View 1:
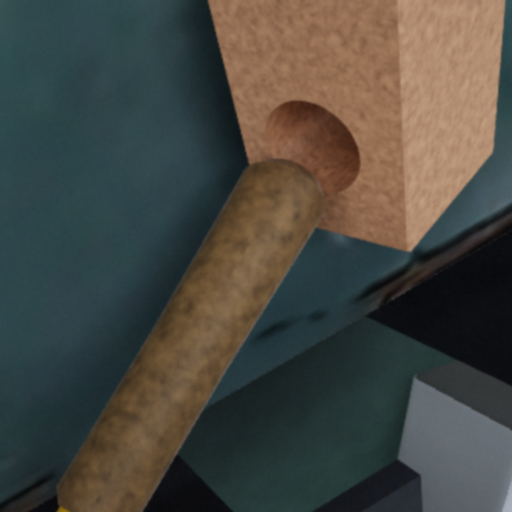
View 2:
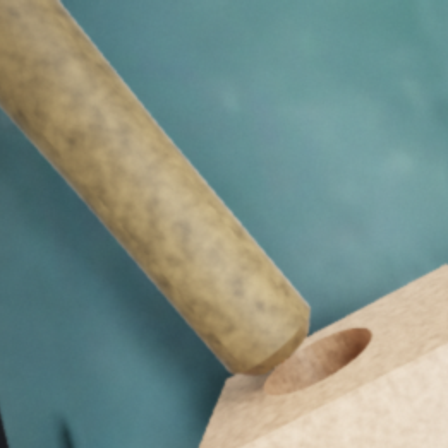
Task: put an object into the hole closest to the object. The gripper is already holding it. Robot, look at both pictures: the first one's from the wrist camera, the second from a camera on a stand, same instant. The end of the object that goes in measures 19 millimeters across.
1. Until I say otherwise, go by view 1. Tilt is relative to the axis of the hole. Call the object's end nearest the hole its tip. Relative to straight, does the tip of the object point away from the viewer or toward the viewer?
toward
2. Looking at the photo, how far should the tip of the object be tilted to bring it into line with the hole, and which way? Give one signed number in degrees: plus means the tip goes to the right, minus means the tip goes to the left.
10.3°
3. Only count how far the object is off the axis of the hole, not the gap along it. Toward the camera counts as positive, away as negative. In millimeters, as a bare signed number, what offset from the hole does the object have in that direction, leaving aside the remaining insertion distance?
-6
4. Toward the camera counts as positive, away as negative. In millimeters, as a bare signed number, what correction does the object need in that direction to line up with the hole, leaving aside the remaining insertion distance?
6
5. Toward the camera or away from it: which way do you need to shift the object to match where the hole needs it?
Toward
